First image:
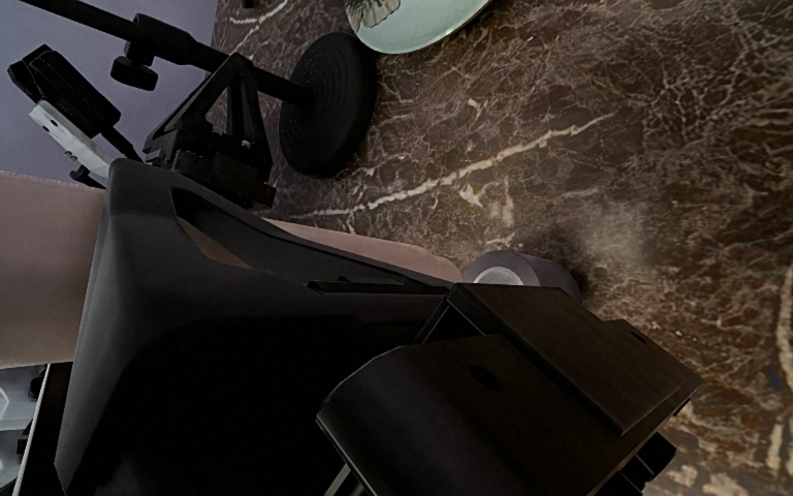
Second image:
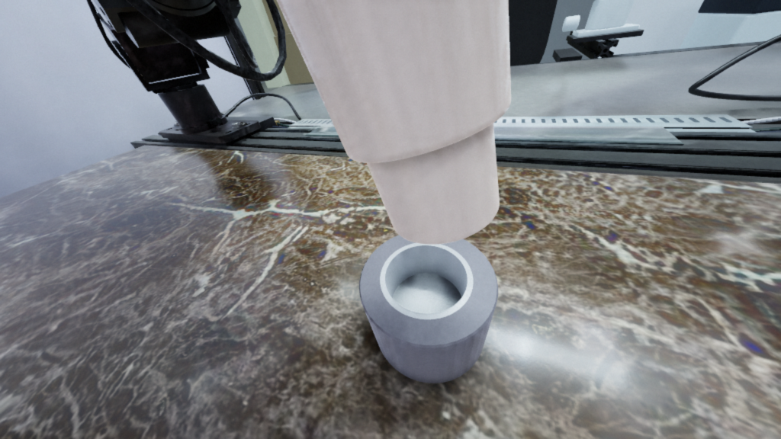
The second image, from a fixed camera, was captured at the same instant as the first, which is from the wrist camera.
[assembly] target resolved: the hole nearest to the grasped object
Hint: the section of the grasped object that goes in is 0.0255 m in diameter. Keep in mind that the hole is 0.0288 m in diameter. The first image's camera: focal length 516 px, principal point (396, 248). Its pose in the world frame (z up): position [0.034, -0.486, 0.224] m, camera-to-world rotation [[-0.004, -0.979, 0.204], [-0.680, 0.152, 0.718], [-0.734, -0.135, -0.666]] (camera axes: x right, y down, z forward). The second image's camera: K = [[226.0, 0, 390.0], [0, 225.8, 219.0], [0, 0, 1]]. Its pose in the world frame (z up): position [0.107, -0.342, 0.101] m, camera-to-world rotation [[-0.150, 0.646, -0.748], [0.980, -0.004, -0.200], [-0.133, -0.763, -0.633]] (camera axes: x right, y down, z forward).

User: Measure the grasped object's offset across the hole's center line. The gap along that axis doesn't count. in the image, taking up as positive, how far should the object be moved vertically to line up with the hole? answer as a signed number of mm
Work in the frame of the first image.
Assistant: -3.9 mm

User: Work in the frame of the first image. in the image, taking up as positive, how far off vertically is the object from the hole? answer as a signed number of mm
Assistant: +3.9 mm

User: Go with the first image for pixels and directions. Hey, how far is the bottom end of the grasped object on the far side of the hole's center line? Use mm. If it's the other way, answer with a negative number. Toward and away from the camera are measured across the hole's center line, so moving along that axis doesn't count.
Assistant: 6.4

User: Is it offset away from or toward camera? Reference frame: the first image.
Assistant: Away

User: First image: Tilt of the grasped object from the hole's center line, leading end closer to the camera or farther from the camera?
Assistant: farther

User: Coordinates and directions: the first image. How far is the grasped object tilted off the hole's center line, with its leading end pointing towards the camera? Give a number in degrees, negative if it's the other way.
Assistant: -13

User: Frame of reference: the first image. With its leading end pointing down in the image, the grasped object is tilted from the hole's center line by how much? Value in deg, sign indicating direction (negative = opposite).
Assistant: -3

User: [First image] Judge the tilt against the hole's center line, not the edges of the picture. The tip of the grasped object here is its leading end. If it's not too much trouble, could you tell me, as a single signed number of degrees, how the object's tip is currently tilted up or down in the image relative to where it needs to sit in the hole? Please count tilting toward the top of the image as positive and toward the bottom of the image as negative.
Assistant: +3°

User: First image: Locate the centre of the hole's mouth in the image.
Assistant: (496, 302)

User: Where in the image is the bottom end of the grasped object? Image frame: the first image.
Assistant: (437, 286)

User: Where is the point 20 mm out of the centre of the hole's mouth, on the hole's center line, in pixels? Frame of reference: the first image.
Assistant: (467, 299)

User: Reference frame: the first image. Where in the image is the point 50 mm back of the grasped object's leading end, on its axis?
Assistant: (361, 283)

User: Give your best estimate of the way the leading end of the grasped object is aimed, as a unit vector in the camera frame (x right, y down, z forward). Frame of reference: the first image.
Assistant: [0.57, 0.08, 0.81]

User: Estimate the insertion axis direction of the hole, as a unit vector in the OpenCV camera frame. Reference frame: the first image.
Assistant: [0.73, 0.14, 0.67]

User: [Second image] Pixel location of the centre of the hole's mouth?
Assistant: (424, 274)

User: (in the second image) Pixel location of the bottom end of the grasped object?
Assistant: (442, 211)

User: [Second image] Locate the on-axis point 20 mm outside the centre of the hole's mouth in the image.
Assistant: (422, 234)

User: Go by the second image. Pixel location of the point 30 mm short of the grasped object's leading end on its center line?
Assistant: (408, 73)

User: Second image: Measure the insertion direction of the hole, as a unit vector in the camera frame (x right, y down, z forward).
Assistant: [0.13, 0.76, 0.63]

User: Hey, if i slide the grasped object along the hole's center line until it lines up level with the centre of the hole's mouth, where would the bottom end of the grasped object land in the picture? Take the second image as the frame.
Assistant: (441, 287)

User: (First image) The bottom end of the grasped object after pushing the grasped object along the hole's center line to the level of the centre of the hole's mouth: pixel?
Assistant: (485, 292)

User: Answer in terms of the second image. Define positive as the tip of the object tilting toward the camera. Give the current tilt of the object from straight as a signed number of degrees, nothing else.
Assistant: 5

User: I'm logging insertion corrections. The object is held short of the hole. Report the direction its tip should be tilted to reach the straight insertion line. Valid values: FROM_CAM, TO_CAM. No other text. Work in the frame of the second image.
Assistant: FROM_CAM

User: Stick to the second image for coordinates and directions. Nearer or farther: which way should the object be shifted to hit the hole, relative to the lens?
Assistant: Farther
